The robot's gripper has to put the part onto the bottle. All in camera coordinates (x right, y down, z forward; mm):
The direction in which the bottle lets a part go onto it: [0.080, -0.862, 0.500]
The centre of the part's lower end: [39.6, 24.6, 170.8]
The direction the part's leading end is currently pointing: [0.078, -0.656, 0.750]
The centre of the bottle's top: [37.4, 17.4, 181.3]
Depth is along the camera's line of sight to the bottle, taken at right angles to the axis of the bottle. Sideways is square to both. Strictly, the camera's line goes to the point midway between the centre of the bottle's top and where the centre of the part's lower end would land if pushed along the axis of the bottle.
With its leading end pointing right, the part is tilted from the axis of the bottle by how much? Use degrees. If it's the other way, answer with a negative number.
-4

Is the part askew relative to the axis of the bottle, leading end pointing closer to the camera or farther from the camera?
farther

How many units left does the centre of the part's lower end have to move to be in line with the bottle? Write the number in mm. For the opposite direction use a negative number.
4.1

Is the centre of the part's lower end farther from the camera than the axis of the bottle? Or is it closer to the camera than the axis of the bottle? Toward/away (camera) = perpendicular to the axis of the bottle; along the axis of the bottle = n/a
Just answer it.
closer
